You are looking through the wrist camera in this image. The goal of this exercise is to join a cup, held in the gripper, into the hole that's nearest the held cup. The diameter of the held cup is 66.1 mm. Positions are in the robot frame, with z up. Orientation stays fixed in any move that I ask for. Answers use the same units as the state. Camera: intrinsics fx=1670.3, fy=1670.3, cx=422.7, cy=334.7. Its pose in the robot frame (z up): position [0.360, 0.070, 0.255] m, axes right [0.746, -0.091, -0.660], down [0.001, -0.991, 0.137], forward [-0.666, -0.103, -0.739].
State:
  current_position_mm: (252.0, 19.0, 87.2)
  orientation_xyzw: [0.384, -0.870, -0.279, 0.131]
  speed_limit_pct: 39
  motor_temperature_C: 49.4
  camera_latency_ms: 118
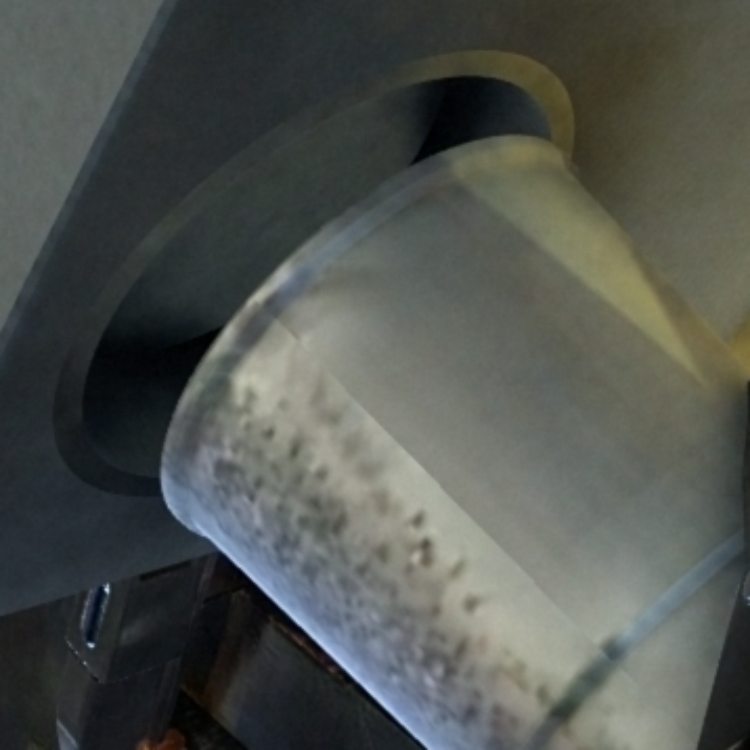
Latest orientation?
[0.384, -0.870, -0.279, 0.131]

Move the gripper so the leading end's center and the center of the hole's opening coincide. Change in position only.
(-0.1, 7.0, 7.2)
